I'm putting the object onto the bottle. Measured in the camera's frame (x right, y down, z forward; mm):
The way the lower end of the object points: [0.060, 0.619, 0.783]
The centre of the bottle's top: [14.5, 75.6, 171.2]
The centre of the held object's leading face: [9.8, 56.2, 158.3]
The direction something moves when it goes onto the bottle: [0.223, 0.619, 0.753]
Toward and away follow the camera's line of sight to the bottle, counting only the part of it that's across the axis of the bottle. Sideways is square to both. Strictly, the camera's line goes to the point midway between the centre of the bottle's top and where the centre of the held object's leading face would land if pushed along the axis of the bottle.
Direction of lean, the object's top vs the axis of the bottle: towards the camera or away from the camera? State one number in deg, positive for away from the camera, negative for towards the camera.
-5
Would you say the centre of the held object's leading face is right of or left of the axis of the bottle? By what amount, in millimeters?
3.3 mm right
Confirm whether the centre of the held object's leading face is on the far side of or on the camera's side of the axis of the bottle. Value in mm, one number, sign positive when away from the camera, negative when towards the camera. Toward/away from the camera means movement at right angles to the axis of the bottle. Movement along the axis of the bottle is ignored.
5.9
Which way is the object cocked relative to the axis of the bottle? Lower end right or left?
left
